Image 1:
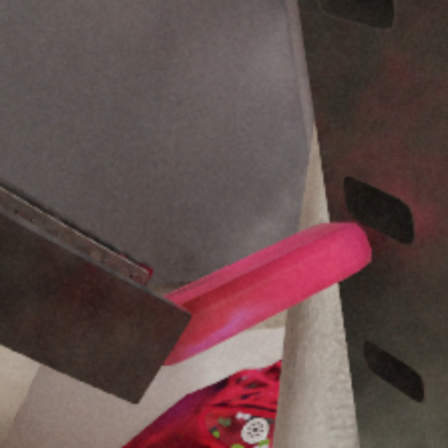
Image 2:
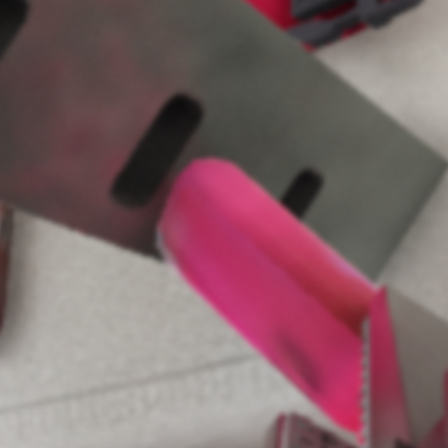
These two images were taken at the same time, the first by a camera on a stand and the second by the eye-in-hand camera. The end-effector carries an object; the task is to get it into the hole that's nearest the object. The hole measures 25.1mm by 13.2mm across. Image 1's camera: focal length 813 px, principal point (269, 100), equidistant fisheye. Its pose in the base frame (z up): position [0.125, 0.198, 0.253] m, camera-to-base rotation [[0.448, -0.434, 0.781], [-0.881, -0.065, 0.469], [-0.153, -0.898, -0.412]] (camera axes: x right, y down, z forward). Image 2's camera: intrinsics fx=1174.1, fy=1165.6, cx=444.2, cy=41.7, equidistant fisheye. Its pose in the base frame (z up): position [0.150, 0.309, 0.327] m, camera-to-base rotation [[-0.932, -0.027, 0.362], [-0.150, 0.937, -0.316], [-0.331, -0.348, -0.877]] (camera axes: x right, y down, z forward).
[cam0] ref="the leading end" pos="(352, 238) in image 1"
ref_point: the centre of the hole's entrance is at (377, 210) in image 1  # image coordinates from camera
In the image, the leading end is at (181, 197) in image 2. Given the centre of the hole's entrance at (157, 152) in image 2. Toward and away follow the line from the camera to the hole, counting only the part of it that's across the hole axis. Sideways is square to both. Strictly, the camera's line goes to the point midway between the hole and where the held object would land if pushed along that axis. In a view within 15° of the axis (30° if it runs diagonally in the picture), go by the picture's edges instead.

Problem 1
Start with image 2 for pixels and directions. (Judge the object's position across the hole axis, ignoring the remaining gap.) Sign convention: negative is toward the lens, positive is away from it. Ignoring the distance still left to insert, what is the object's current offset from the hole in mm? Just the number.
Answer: 9.0

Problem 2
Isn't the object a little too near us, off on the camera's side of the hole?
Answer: No

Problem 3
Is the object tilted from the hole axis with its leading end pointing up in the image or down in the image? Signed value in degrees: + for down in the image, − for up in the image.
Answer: -5

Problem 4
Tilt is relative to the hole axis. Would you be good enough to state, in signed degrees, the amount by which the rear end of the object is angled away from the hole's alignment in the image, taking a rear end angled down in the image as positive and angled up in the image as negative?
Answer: +5°

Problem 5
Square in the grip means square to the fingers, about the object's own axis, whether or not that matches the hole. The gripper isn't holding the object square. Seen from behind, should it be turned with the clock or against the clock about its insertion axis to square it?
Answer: It should be turned with the clock.

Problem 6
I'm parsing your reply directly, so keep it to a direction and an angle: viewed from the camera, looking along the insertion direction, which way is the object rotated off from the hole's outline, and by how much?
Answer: counterclockwise 25°

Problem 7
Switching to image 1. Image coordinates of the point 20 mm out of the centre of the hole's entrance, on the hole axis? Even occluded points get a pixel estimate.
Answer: (316, 246)

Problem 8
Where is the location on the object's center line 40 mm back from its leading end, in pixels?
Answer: (218, 305)

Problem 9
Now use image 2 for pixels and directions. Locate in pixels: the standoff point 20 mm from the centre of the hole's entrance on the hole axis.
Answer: (226, 203)

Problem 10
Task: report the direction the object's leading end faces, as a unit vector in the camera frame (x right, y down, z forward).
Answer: [-0.72, -0.50, 0.48]

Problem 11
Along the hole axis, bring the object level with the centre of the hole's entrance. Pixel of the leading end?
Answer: (166, 184)

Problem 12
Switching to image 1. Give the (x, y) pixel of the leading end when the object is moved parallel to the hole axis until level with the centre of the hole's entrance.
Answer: (366, 230)
